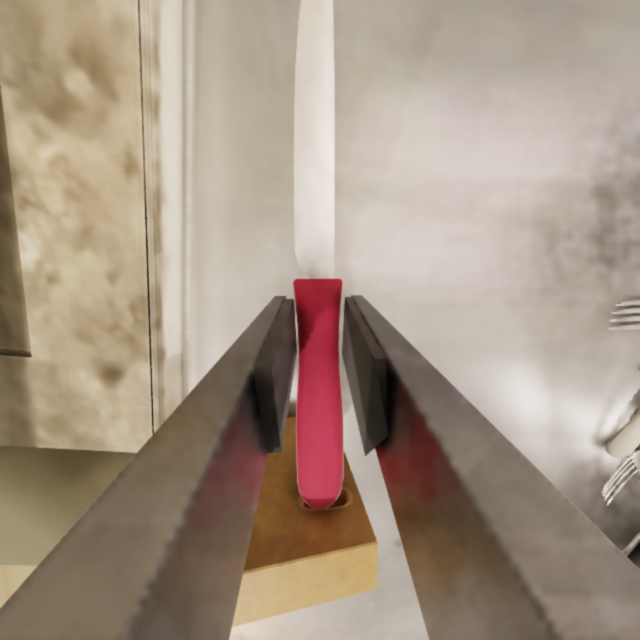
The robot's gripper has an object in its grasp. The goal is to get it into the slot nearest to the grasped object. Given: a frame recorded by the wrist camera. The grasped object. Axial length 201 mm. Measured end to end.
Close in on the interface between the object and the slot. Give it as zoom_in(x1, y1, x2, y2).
zoom_in(220, 340, 480, 600)
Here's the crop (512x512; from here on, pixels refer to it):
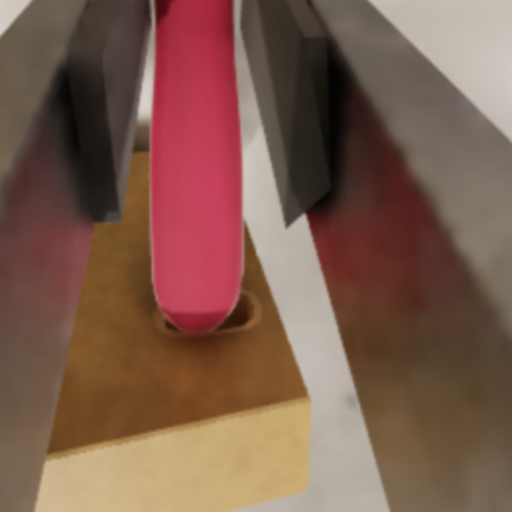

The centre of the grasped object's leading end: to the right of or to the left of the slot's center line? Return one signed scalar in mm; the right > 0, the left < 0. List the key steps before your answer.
Leading end at [198, 323], slot at [208, 310]
Gap along the axis ≈ 1.0 mm
Pushed straight in, it lands at [198, 327]
Its miss has a component of 9.8 px to the left
Scale that way ≈ 4.25 px/mm
Offset = 9.8 / 4.25 = 2.3 mm
Final answer: -2.3

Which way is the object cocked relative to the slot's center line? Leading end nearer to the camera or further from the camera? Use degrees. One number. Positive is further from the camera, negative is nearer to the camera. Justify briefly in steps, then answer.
If it were straight, the object would be seen about 39° from end-on
It's seen about 37° from end-on
Its rear end leans 39 - 37 = 2° nearer to the camera, so its leading end points further from the camera
Final answer: 2

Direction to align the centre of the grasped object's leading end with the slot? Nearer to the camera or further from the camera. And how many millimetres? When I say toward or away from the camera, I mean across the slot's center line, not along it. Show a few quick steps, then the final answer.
Leading end at [198, 323], slot at [208, 310]
Gap along the axis ≈ 1.0 mm
Pushed straight in, it lands at [198, 327]
Its miss has a component of 16.4 px nearer to the camera
Scale that way ≈ 4.46 px/mm
Offset = 16.4 / 4.46 = 3.7 mm
Final answer: further, 3.7 mm
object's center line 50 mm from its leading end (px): [197, 126]
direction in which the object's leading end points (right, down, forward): [0.01, 0.98, 0.18]
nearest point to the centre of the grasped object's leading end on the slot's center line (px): [208, 307]
